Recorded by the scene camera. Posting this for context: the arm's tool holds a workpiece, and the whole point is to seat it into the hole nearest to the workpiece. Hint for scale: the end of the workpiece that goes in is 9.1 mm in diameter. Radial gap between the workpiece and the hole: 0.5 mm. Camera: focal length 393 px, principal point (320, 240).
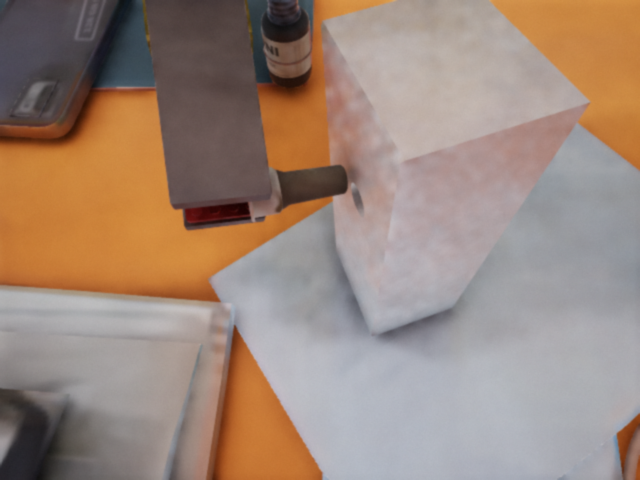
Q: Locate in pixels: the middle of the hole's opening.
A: (357, 200)
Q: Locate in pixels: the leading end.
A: (344, 178)
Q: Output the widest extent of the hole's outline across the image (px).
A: 36 px
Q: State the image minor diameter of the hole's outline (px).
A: 8 px
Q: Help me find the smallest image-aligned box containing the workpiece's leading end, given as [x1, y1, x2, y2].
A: [340, 164, 348, 193]
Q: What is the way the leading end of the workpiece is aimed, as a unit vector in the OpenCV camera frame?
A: [0.97, -0.19, 0.16]
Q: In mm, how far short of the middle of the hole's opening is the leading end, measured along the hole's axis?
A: 2 mm
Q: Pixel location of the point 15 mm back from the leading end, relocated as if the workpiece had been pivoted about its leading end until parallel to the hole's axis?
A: (293, 194)
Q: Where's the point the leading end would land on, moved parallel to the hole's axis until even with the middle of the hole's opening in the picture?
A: (349, 177)
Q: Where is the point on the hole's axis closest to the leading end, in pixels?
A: (352, 201)
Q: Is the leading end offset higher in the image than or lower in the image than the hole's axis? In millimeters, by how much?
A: higher, 7 mm
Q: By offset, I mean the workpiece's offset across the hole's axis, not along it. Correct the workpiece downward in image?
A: Yes
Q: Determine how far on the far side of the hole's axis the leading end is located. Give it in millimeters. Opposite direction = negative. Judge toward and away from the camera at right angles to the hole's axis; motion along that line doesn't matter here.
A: +1
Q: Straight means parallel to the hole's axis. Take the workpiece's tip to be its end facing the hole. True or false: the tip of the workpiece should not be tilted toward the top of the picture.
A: False
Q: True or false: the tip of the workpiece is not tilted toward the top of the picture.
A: True
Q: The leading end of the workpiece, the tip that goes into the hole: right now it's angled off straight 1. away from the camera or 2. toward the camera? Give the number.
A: 1
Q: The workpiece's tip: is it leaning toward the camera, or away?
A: away
